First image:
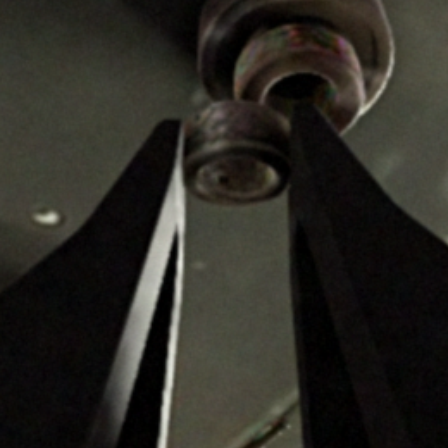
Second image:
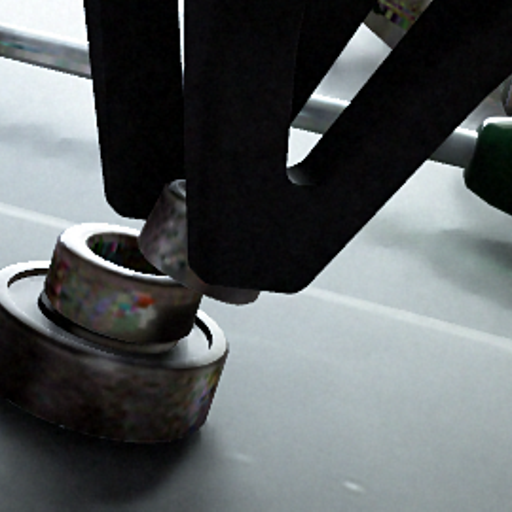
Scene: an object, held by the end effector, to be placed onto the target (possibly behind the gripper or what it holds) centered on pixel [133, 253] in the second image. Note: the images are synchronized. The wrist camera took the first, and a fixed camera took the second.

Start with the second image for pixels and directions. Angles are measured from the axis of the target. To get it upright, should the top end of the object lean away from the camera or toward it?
toward
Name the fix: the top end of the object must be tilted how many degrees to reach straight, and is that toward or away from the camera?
5 degrees toward the camera
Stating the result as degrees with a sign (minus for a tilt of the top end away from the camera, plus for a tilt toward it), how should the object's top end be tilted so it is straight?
+5°
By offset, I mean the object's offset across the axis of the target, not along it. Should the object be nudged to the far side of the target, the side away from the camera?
Yes
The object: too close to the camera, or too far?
Too close
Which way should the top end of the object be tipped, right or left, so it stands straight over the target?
It should be tipped left.
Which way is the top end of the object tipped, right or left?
It's tipped right.
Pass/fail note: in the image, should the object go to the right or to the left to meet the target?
To the left
